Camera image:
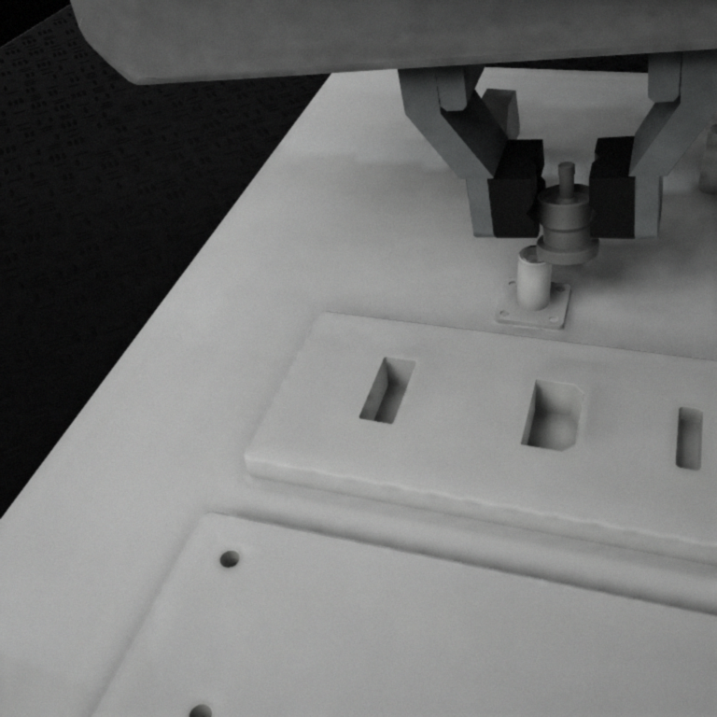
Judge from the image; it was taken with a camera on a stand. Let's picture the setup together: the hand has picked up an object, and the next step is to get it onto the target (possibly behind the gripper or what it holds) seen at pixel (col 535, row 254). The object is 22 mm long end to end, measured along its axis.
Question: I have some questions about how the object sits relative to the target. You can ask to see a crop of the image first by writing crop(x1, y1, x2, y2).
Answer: crop(500, 110, 690, 300)
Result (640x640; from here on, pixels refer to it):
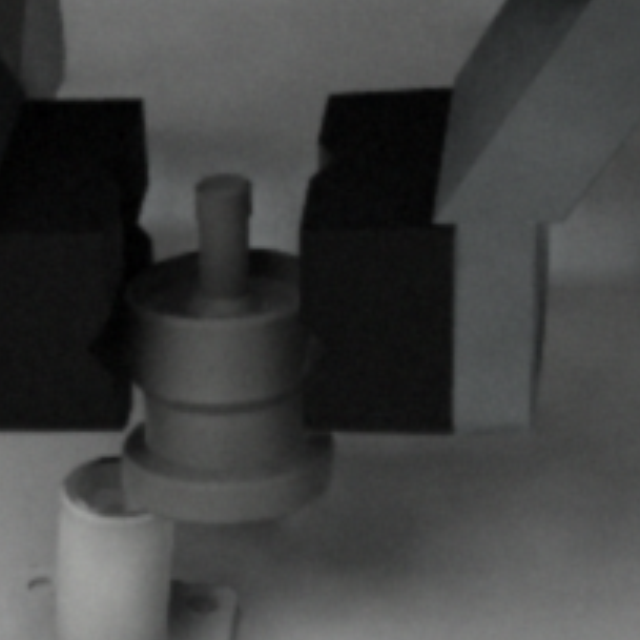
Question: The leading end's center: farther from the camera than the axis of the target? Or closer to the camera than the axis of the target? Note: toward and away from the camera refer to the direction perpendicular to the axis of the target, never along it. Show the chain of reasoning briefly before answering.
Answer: Leading end at (228, 482), target at (117, 486)
Gap along the axis ≈ 3.8 mm
Pushed straight on, it lands at (224, 526)
Its miss has a component of 35.3 px closer to the camera
Scale that way ≈ 8.22 px/mm
Offset = 35.3 / 8.22 = 4.3 mm
Answer: Closer
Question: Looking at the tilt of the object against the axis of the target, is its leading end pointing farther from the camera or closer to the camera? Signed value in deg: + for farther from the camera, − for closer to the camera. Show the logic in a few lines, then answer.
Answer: If it were straight, the object would be seen about 54° from end-on
It's seen about 64° from end-on
Its tail end leans 64 - 54 = 10° farther from the camera, so its leading end points closer to the camera
Answer: -10
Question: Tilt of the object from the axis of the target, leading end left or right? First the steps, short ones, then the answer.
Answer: Leading end at (228, 482)
20 mm back along its center line: (223, 212)
If it were straight, that would be at (247, 234)
The difference has a component of 25.1 px left
At about 15.45 px/mm, that's 25.1 / 15.45 = 1.6 mm
Its tail end leans asin(1.6 / 20) = 5° that way, so its leading end points right
Answer: Right
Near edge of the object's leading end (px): (225, 529)
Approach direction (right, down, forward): [0.10, 0.73, 0.67]
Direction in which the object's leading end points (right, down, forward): [0.14, 0.84, 0.52]
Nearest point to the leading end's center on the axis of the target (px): (119, 443)
